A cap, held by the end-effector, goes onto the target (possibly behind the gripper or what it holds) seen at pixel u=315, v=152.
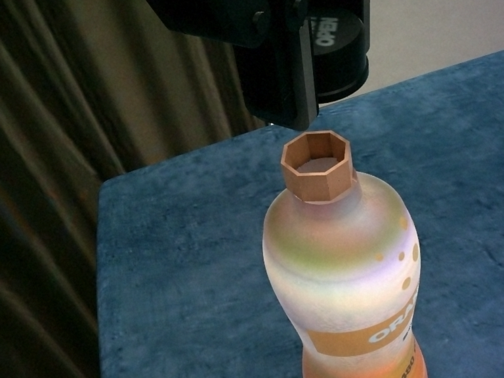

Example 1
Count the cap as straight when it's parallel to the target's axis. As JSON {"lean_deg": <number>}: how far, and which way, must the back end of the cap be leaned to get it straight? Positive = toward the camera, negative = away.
{"lean_deg": -3}
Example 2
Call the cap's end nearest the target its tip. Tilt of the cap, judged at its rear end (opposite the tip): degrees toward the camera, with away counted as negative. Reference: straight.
3°
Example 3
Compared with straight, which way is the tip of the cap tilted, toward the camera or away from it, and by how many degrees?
Away from the camera, 3°
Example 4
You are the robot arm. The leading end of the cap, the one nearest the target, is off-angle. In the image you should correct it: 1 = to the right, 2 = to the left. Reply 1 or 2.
1
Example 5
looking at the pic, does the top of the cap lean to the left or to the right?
right
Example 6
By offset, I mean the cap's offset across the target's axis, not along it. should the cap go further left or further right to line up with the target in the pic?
further left
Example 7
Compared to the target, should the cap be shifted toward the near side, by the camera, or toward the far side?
Toward the far side, 1.9 mm.
